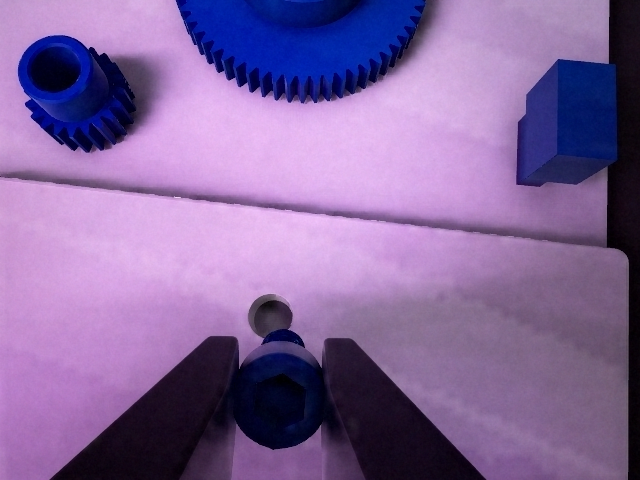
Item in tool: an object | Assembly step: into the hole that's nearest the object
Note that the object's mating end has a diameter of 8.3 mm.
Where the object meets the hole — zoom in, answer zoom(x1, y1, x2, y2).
zoom(130, 260, 350, 480)
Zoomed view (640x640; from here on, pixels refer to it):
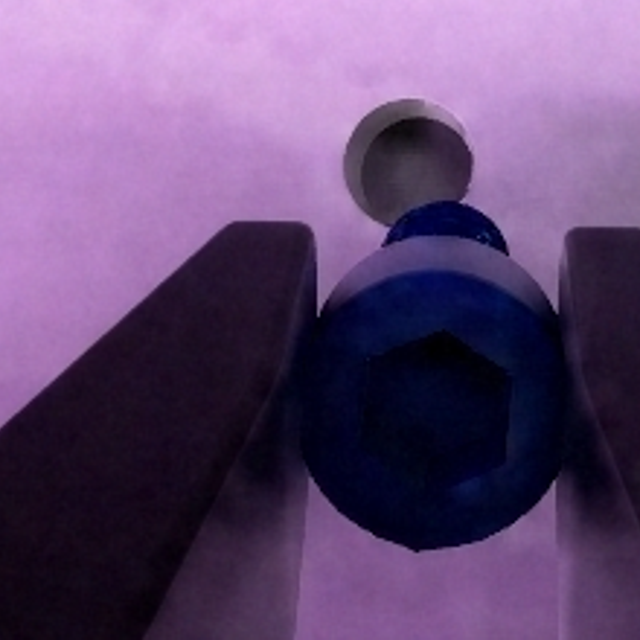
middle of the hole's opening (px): [409, 163]
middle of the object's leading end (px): [444, 265]
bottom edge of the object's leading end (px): [443, 331]
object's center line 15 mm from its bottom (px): [437, 329]
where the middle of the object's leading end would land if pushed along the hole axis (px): [449, 264]
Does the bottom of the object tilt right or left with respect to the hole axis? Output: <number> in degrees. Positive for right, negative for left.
0
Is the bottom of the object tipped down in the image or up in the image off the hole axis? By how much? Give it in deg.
13 degrees up
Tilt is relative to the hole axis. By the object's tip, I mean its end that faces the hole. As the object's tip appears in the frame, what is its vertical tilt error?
Tip tilted up
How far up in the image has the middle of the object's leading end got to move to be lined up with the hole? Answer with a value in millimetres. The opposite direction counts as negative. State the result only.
7
